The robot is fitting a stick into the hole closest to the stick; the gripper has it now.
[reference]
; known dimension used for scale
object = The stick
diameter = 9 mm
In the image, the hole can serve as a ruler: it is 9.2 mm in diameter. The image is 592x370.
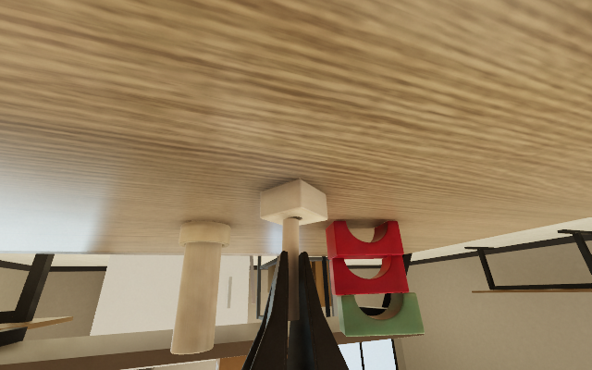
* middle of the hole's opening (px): [294, 219]
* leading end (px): [290, 220]
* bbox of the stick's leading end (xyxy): [282, 218, 298, 222]
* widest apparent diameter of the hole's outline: 16 px
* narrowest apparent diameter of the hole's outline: 4 px
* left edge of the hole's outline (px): [285, 219]
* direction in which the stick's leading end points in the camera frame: [0.00, -0.92, 0.39]
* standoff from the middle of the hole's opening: 2.1 mm
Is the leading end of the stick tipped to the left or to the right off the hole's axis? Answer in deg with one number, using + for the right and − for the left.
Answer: 2
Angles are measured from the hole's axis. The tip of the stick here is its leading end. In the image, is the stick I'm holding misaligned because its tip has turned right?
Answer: Yes
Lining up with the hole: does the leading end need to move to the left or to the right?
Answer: right
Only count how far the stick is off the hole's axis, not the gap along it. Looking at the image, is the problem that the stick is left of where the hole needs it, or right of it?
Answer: It's left of it.
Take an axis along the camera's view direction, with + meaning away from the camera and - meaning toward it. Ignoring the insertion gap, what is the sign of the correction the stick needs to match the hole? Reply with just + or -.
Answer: +
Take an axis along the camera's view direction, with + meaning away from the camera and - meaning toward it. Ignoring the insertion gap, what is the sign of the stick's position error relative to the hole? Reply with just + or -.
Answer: -
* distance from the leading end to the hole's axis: 6.2 mm
